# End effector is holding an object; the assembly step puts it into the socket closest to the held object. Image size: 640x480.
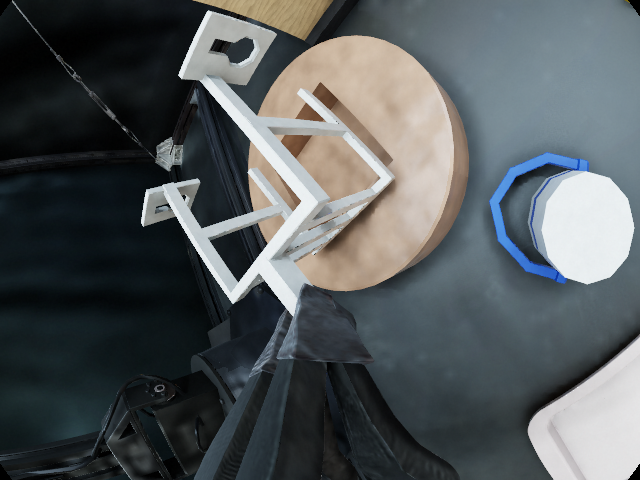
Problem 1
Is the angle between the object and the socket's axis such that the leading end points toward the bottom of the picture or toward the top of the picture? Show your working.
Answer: Leading end at (313, 172)
50 mm back along its center line: (250, 184)
If it were straight, that would be at (238, 168)
The difference has a component of 14.2 px toward the bottom of the picture
At about 2.2 px/mm, that's 14.2 / 2.2 = 6.5 mm
Its back end leans asin(6.5 / 50) = 7° that way, so its leading end points toward the top of the picture
So: up
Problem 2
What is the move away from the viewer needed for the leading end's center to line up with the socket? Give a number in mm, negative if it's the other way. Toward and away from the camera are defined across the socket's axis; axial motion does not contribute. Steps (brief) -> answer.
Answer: Leading end at (313, 172), socket at (318, 158)
Gap along the axis ≈ 11.5 mm
Pushed straight in, it lands at (326, 173)
Its miss has a component of 9.7 px toward the viewer
Scale that way ≈ 1.18 px/mm
Offset = 9.7 / 1.18 = 8.2 mm
So: 8.2
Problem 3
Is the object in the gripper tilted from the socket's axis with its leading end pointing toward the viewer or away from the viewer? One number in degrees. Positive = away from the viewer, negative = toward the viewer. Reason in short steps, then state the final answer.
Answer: Leading end at (313, 172)
50 mm back along its center line: (250, 184)
If it were straight, that would be at (238, 168)
The difference has a component of 10.7 px toward the viewer
At about 1.12 px/mm, that's 10.7 / 1.12 = 9.6 mm
Its back end leans asin(9.6 / 50) = 11° that way, so its leading end points away from the viewer
So: 11
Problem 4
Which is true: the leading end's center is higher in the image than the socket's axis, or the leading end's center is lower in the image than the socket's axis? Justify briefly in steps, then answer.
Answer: Leading end at (313, 172), socket at (318, 158)
Gap along the axis ≈ 11.5 mm
Pushed straight in, it lands at (326, 173)
Its miss has a component of 13.7 px toward the bottom of the picture
Scale that way ≈ 1.59 px/mm
Offset = 13.7 / 1.59 = 8.6 mm
So: lower
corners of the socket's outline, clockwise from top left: (320, 81), (393, 159), (317, 241), (269, 160)
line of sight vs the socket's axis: 44°
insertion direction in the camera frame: [0.68, -0.13, 0.72]
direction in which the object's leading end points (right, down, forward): [0.54, -0.30, 0.79]
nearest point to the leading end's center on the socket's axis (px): (305, 157)
